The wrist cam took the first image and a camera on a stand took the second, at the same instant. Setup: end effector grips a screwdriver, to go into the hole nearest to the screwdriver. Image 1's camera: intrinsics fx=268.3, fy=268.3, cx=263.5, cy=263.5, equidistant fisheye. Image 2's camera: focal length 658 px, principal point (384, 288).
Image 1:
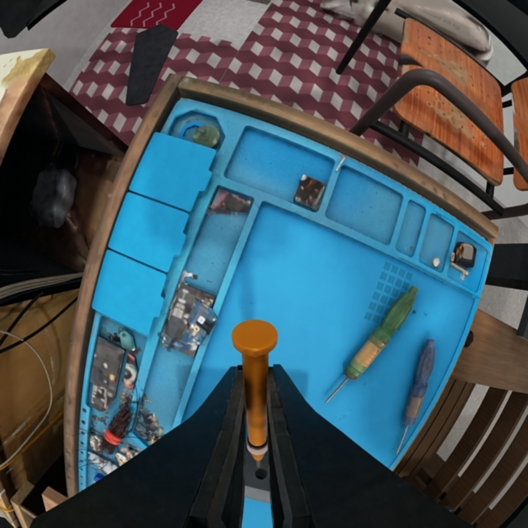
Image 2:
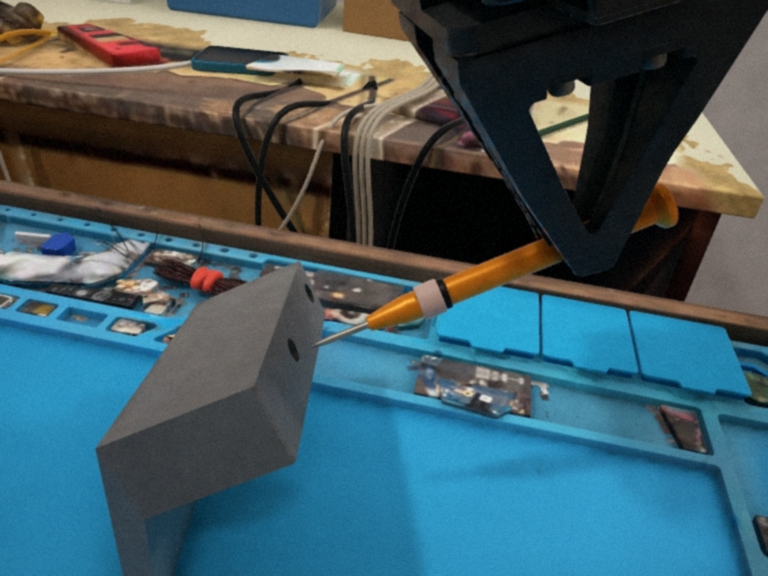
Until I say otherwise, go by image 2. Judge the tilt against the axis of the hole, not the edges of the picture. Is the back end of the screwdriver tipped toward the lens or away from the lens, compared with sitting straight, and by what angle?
Away from the lens, 6°
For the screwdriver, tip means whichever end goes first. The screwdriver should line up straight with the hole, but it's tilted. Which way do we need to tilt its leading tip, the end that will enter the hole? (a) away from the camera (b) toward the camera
a
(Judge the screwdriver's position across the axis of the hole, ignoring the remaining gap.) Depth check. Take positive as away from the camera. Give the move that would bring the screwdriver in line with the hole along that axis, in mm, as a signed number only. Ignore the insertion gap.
-3
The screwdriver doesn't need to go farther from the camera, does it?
No, it doesn't.
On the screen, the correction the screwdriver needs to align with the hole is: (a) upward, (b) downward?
(a) upward
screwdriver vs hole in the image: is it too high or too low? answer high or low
low
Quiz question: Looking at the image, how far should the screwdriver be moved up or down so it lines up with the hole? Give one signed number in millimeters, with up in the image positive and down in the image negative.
+1 mm
